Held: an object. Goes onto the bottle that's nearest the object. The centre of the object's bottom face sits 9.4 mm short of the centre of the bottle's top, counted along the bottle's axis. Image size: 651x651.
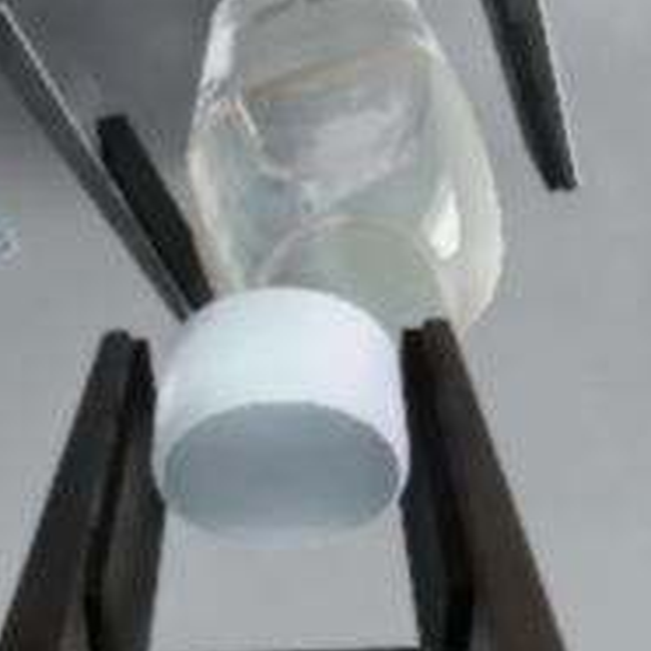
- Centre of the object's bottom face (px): (280, 378)
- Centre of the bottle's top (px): (361, 372)
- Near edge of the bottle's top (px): (357, 284)
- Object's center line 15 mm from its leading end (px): (281, 452)
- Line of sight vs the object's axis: 46°
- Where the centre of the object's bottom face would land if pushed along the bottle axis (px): (280, 347)
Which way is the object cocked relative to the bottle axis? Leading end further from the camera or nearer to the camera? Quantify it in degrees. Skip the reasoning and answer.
13° nearer
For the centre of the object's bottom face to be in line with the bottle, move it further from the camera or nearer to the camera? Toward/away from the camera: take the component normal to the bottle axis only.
Further
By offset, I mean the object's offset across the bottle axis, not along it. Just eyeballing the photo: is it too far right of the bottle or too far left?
It's too far left.
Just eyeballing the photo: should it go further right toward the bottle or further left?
It should go further right.
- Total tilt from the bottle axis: 13°
